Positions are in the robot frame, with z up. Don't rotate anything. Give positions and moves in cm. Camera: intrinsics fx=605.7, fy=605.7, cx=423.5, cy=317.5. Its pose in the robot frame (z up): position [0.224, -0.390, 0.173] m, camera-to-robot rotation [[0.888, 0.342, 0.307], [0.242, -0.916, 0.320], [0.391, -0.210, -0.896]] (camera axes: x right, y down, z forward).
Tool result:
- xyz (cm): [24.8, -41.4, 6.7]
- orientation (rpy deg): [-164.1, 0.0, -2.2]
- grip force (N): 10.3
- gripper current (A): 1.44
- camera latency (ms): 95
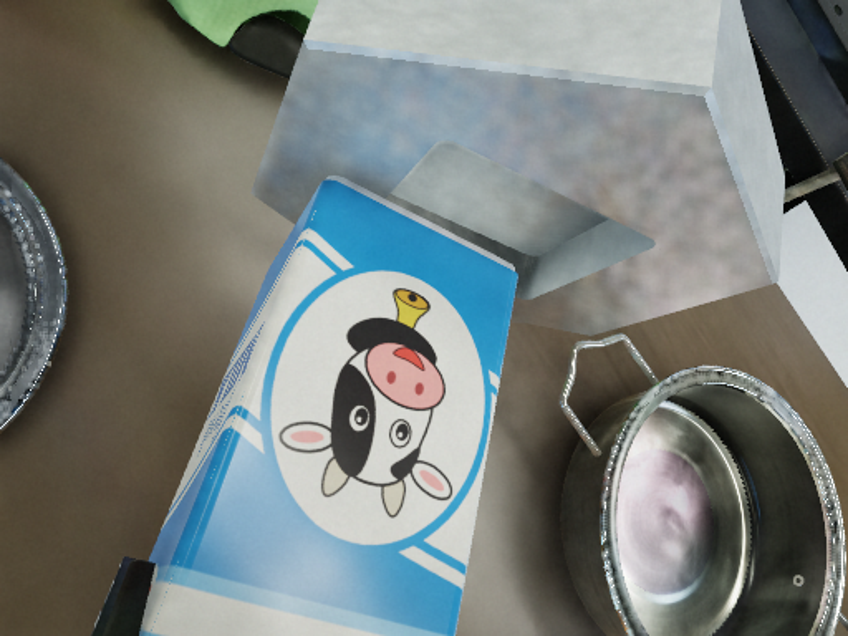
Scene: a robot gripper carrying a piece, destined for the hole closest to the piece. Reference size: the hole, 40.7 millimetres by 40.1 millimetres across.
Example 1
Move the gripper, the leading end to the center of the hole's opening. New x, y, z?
[26.1, -41.0, 8.6]

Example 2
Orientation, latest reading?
[-164.1, 0.0, -2.2]
